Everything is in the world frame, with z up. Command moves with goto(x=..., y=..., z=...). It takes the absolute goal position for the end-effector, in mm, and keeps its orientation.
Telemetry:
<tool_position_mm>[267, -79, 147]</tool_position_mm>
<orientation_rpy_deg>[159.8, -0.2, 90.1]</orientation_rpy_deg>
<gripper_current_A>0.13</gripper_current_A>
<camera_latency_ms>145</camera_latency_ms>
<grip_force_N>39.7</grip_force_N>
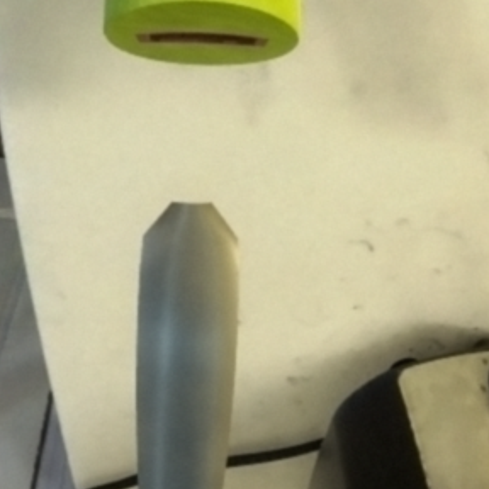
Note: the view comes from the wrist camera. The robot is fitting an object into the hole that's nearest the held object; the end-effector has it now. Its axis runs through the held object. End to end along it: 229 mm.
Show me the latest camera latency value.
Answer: 145 ms
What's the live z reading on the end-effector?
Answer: 147
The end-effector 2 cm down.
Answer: goto(x=267, y=-79, z=127)
